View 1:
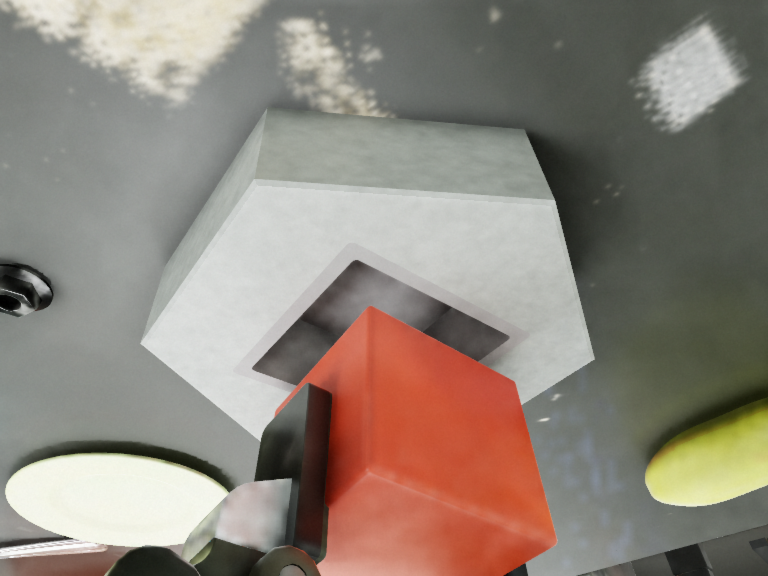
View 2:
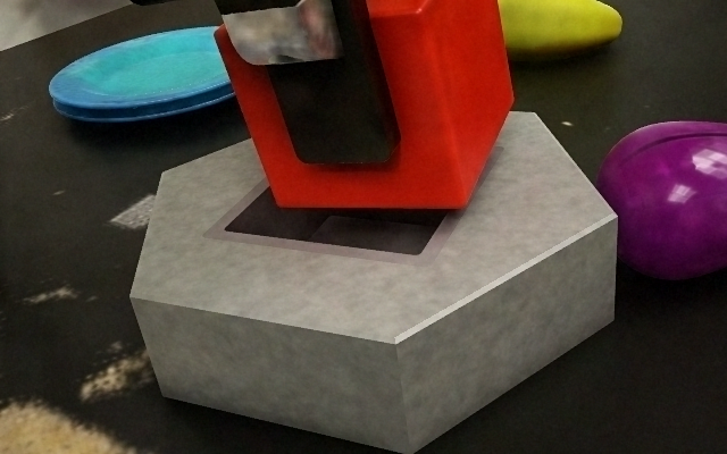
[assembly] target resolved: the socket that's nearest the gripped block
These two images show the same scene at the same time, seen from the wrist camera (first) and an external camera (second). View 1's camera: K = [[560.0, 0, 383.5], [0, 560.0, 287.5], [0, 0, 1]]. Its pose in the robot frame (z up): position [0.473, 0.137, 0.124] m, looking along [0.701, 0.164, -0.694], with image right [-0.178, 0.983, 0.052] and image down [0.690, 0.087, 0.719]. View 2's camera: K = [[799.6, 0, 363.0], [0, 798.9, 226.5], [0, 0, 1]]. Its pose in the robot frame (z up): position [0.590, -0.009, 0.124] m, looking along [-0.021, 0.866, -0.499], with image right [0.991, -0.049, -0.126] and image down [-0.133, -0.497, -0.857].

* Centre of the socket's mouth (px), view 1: (379, 353)
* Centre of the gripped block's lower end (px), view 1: (393, 395)
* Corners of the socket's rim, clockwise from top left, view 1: (355, 258), (511, 337), (396, 421), (250, 369)
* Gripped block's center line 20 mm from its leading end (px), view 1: (395, 459)
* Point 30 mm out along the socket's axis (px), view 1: (385, 461)
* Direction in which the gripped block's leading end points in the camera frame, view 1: [-0.01, -0.62, 0.79]
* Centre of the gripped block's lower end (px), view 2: (400, 153)
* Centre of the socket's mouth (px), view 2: (360, 189)
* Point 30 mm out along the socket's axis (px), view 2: (343, 69)
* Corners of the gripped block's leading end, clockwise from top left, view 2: (351, 110), (515, 101), (465, 211), (276, 209)
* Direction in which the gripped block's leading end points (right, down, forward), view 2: [0.25, 0.80, 0.54]
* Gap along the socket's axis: 5.4 mm
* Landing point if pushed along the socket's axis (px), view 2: (402, 173)
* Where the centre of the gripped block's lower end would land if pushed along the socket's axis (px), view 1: (391, 378)

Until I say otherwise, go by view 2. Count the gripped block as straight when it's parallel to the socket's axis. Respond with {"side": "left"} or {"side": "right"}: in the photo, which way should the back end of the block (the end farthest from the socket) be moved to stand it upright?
{"side": "right"}

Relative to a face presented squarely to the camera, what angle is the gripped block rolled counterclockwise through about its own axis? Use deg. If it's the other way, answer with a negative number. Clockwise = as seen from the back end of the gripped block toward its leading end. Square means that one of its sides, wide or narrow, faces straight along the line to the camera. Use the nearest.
-26.7

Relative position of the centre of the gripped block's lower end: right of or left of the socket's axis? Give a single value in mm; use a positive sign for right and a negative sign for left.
10.5

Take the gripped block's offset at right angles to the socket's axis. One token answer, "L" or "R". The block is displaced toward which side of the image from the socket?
R

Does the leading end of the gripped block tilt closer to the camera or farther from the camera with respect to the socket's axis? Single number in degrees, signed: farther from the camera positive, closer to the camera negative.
3.6

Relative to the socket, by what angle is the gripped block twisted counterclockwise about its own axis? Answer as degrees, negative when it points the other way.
1.5

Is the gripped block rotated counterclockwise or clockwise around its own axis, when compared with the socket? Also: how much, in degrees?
1.5° counterclockwise

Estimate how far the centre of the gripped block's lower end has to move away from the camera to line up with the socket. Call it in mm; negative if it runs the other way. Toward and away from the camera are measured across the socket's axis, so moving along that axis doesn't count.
-5.5

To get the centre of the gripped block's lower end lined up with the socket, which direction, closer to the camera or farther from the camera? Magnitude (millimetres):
5.5 mm closer

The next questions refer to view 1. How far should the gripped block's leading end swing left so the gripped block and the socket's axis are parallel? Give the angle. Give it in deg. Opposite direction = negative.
1.8

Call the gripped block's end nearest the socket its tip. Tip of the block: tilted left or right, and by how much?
Right by 1.8°

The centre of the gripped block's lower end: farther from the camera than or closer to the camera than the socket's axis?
Farther

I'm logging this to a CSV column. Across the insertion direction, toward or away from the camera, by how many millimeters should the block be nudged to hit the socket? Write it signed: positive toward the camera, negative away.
11.5
